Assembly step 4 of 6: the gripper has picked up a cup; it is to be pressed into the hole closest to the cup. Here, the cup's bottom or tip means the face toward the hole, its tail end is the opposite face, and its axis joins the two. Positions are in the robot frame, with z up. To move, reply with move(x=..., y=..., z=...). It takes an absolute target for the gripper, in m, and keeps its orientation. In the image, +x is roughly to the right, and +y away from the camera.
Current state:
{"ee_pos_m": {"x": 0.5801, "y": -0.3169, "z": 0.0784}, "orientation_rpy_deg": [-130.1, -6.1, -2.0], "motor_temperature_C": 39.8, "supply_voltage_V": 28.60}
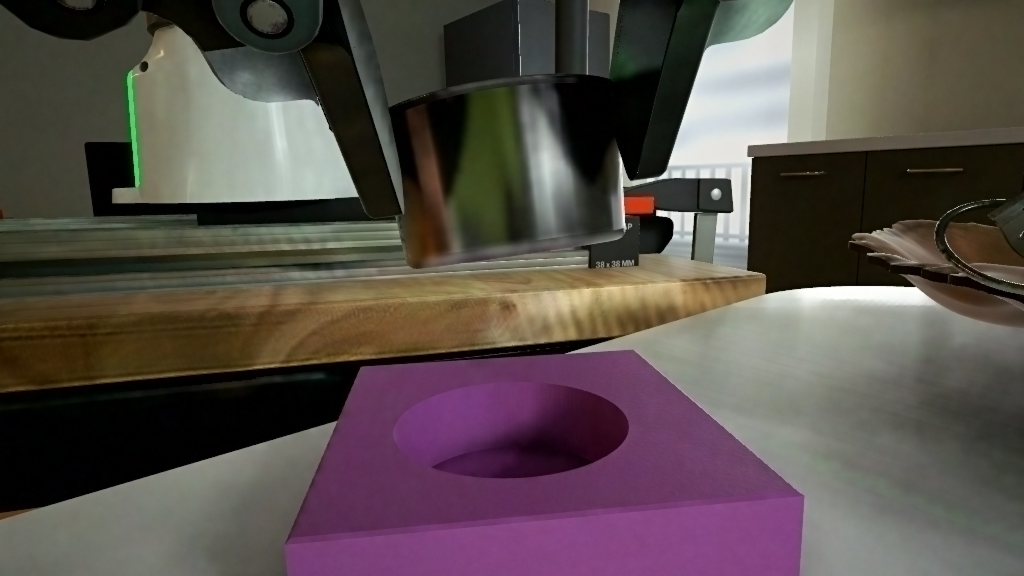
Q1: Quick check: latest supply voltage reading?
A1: 28.60 V
